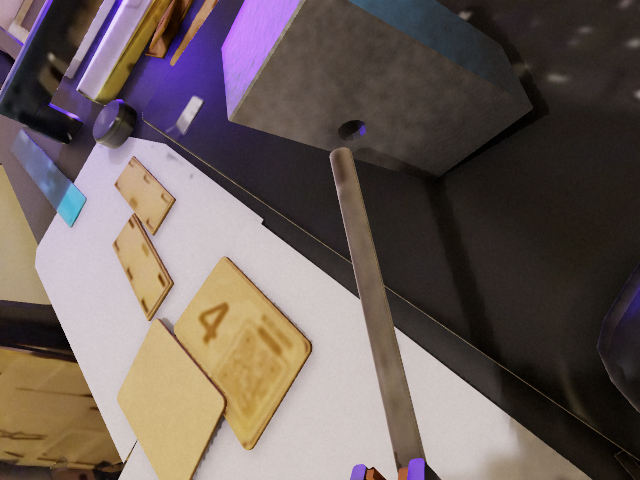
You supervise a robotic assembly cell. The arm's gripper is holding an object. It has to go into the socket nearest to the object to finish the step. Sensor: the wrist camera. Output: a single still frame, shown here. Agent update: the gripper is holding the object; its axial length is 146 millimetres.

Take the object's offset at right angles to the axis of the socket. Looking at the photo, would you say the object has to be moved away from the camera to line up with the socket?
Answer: No
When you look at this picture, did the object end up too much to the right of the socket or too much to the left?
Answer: left
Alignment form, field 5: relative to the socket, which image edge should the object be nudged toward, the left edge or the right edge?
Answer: Right edge
